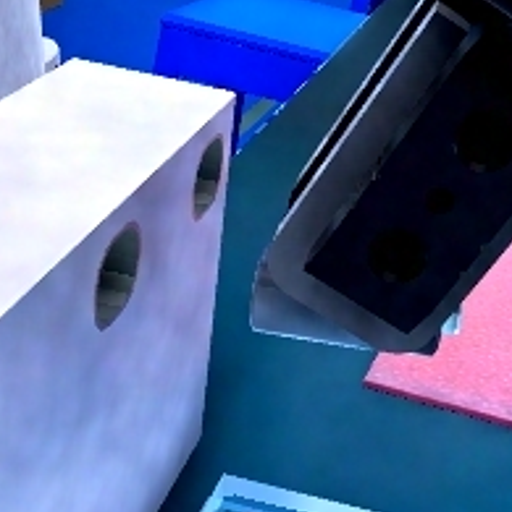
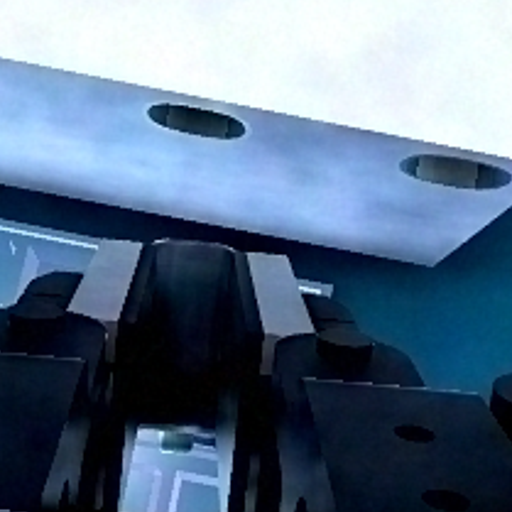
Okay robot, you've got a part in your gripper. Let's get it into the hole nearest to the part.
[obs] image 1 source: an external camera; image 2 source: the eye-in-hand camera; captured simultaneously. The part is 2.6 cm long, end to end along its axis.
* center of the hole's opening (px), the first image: (118, 275)
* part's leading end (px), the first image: (258, 285)
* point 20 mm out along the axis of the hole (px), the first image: (267, 309)
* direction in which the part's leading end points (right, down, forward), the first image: [-0.99, -0.16, 0.02]
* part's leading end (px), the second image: (193, 248)
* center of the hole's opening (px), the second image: (196, 122)
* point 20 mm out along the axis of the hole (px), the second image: (168, 263)
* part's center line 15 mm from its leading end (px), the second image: (182, 362)
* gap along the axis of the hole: 17.7 mm
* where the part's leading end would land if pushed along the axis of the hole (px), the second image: (218, 122)
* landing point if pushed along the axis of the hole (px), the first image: (127, 255)
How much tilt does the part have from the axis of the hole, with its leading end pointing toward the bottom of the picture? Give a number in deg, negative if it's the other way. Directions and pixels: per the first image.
4
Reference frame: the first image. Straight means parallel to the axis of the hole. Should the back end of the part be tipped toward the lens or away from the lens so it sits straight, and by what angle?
Toward the lens, 4°
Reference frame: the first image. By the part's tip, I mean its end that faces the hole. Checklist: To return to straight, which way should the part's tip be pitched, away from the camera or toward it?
The tip should be pitched 4° away from the camera.
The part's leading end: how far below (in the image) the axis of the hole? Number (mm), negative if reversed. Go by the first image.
-2.8
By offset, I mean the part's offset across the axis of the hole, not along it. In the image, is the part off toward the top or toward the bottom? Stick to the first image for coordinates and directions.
Top
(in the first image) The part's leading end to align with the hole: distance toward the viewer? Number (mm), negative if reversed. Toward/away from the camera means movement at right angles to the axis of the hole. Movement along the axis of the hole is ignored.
1.7
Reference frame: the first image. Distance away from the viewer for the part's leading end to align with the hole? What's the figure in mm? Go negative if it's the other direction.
-1.7
